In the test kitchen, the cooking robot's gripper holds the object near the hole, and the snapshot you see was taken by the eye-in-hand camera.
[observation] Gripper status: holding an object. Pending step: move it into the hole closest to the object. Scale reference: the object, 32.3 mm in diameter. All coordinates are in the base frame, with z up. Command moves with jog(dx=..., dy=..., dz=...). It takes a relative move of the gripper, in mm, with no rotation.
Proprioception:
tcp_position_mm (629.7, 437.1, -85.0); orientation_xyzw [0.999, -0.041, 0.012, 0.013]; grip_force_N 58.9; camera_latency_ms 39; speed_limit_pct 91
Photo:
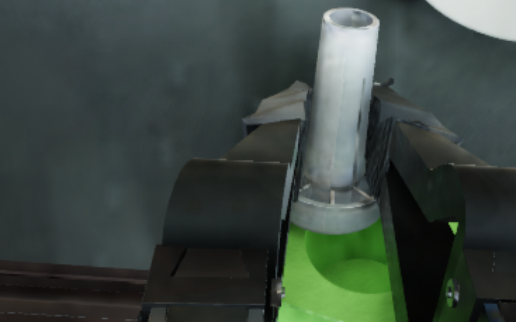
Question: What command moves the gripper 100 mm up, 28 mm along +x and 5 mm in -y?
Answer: jog(dx=28.0, dy=-5.0, dz=100.0)
